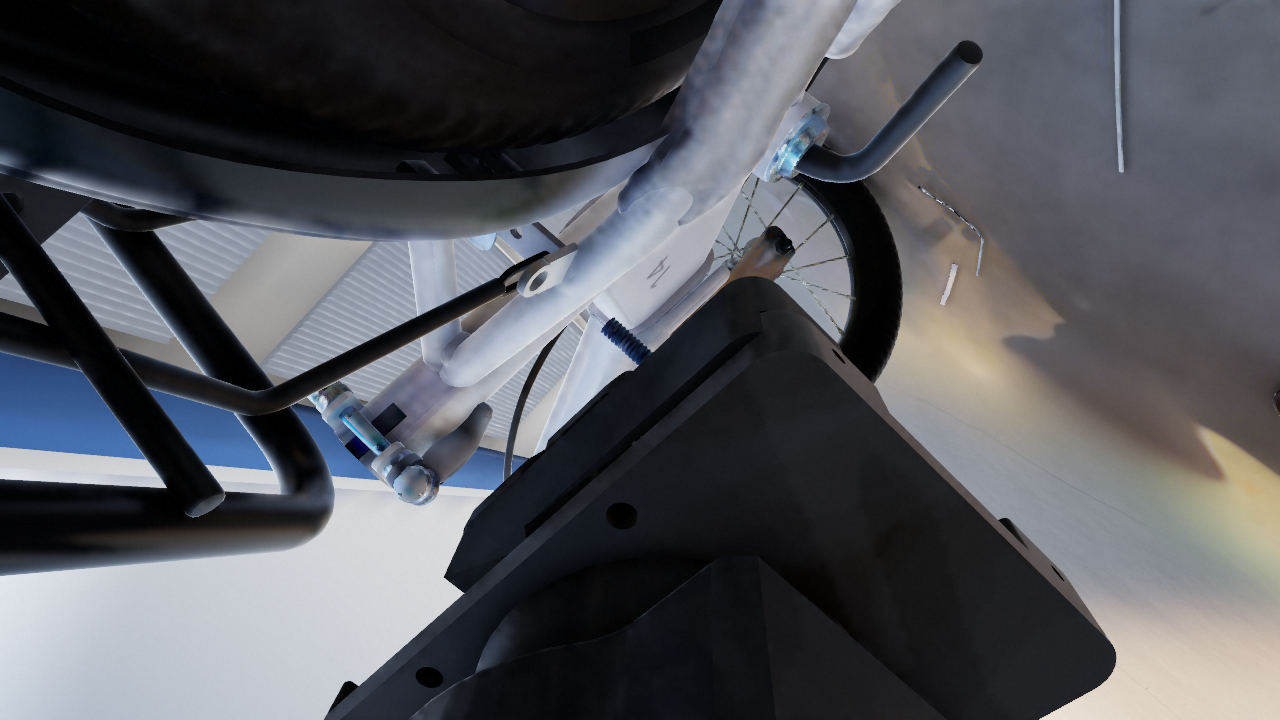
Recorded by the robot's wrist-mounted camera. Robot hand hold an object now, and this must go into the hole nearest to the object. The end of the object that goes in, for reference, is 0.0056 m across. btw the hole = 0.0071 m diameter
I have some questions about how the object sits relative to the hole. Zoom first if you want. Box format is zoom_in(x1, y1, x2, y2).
zoom_in(490, 230, 690, 430)
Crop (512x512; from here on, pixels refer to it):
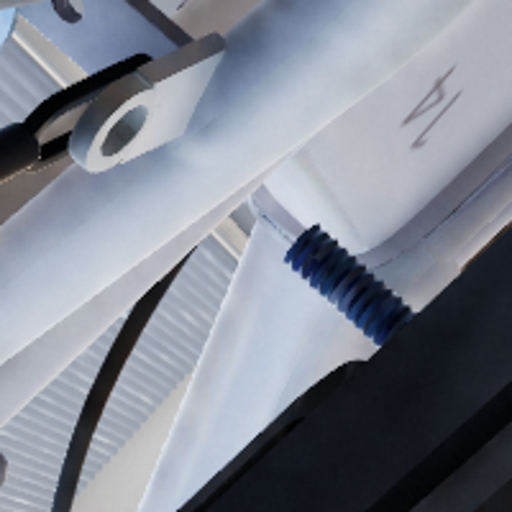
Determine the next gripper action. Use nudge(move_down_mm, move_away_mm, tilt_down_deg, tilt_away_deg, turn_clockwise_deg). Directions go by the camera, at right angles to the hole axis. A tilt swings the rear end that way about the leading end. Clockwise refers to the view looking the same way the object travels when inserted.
nudge(4.1, 6.8, 1, -1, 0)
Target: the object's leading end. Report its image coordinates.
[301, 243]
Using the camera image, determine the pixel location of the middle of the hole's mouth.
[124, 131]
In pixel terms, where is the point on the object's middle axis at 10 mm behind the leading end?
[370, 306]
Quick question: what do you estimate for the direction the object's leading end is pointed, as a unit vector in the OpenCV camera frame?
[-0.73, -0.66, 0.18]
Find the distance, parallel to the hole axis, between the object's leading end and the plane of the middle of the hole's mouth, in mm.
26 mm
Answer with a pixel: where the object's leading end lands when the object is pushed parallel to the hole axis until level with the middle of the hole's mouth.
[132, 88]
